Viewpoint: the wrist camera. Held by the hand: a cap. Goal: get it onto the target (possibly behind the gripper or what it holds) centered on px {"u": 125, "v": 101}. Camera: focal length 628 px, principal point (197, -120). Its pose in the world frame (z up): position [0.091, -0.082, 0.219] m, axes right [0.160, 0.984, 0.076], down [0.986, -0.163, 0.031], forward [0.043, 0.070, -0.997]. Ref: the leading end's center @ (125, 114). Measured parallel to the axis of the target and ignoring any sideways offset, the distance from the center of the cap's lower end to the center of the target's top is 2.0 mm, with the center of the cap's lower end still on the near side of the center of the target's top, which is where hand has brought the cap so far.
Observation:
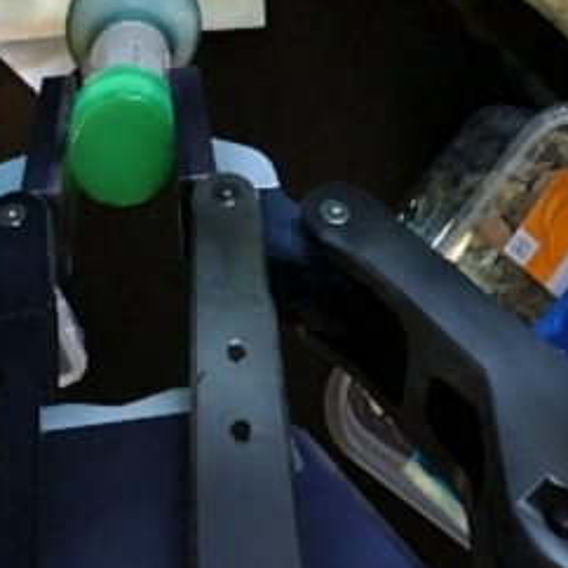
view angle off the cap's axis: 22°

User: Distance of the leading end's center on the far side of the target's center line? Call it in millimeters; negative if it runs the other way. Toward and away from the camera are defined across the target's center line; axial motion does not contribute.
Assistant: +2

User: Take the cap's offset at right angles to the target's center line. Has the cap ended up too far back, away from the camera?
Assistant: Yes
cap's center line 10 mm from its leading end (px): (124, 132)
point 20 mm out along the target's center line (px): (122, 137)

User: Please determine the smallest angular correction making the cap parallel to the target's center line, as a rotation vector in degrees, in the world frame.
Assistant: [0, 0, 0]

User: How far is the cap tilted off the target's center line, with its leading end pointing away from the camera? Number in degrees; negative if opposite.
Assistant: 0

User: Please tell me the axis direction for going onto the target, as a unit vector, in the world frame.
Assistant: [0.00, 0.00, -1.00]
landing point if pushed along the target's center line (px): (125, 111)
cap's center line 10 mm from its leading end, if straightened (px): (124, 132)

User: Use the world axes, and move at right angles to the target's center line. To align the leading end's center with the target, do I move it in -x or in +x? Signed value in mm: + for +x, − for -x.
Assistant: -2
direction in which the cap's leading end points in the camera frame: [-0.08, -0.03, 1.00]
